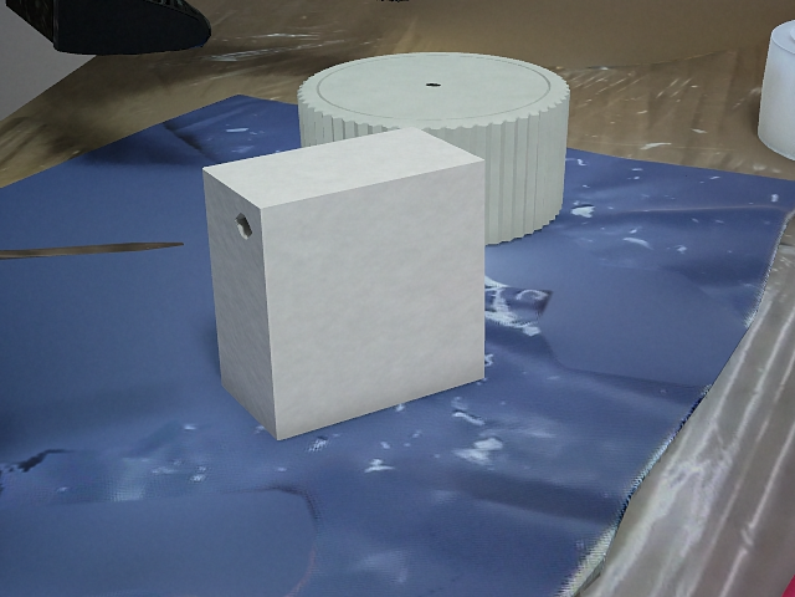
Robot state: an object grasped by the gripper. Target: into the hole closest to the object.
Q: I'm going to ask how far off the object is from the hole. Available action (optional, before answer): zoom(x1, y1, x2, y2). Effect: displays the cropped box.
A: zoom(60, 100, 300, 340)
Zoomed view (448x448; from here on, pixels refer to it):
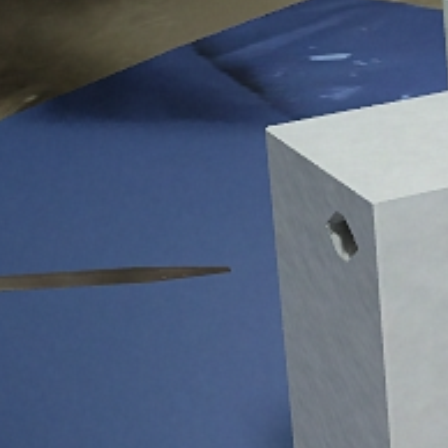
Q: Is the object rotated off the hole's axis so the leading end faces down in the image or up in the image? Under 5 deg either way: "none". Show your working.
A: Leading end at (229, 269)
10 mm back along its center line: (143, 274)
If it were straight, that would be at (146, 287)
The difference has a component of 13.3 px up in the image
At about 8.99 px/mm, that's 13.3 / 8.99 = 1.5 mm
Its back end leans asin(1.5 / 10) = 9° that way, so its leading end points down in the image
Answer: down
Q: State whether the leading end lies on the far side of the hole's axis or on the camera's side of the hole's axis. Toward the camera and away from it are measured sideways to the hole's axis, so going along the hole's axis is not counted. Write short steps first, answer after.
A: Leading end at (229, 269), hole at (342, 236)
Gap along the axis ≈ 17.0 mm
Pushed straight in, it lands at (365, 239)
Its miss has a component of 22.3 px towards the camera
Scale that way ≈ 3.08 px/mm
Offset = 22.3 / 3.08 = 7.2 mm
Answer: camera's side
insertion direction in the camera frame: [0.86, -0.23, 0.45]
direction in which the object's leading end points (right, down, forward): [0.89, -0.08, 0.45]
